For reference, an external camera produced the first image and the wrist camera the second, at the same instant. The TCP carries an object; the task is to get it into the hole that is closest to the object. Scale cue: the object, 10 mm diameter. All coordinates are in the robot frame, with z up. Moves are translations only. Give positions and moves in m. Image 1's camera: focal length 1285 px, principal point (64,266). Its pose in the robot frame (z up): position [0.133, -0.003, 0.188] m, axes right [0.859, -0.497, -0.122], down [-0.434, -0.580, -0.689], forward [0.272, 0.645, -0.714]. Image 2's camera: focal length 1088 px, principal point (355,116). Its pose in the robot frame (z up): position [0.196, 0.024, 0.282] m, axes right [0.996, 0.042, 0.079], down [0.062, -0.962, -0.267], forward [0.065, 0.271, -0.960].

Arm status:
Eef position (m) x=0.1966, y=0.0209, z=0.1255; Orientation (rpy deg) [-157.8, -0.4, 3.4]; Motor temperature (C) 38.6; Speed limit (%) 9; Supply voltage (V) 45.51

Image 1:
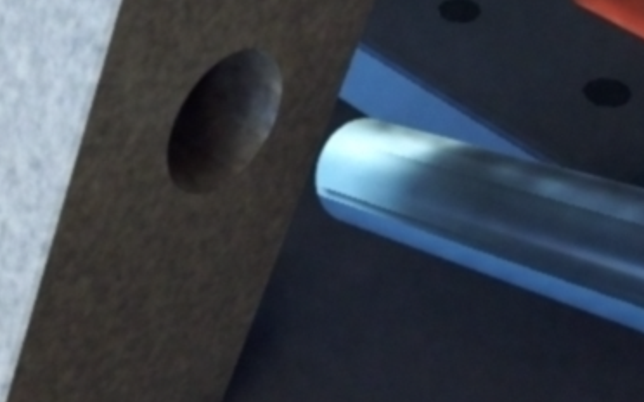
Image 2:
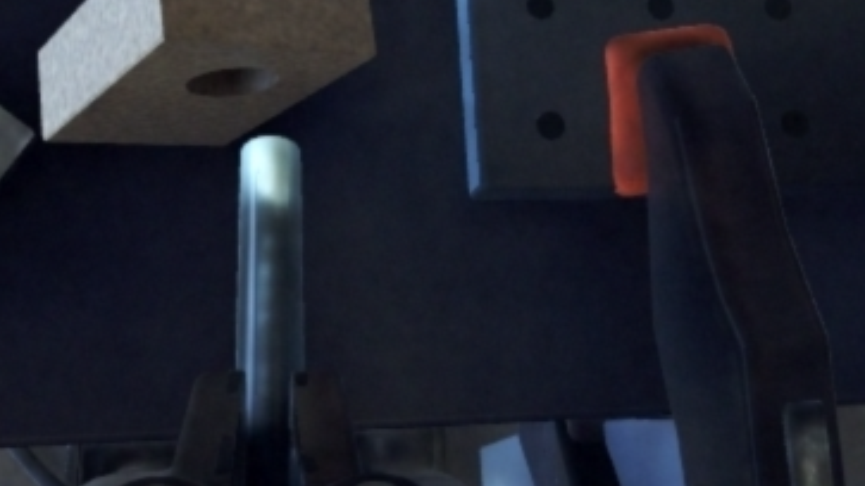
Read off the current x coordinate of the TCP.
0.1966 m

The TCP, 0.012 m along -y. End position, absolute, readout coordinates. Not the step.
x=0.1966, y=0.0089, z=0.1255
